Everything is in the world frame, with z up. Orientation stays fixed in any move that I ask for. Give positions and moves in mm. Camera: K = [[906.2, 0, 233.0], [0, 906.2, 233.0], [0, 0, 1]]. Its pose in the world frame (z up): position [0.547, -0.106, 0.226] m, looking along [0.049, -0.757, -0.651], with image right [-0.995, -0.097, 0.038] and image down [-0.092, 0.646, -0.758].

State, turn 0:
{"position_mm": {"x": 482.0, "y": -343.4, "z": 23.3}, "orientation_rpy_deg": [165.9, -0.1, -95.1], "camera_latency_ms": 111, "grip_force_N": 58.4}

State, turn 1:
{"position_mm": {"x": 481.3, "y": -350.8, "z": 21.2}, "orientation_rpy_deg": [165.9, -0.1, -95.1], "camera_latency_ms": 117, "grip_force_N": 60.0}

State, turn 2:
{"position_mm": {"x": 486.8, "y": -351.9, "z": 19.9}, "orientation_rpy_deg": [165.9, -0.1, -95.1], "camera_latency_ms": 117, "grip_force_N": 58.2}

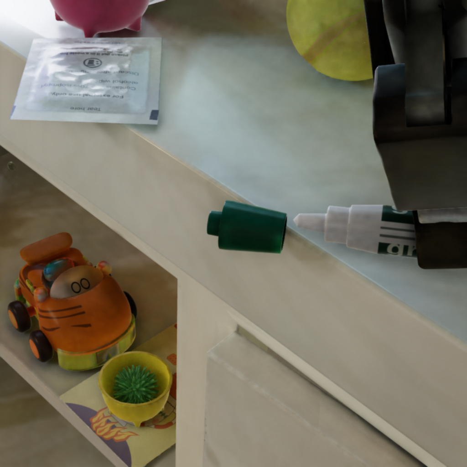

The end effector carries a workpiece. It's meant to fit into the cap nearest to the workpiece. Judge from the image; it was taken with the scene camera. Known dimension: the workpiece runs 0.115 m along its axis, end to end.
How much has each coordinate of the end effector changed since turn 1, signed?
{"x": 5.5, "y": -1.1, "z": -1.3}

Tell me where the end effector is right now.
{"x": 486.8, "y": -351.9, "z": 19.9}

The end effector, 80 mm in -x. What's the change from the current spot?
{"x": -80.0, "y": 0.0, "z": 0.0}
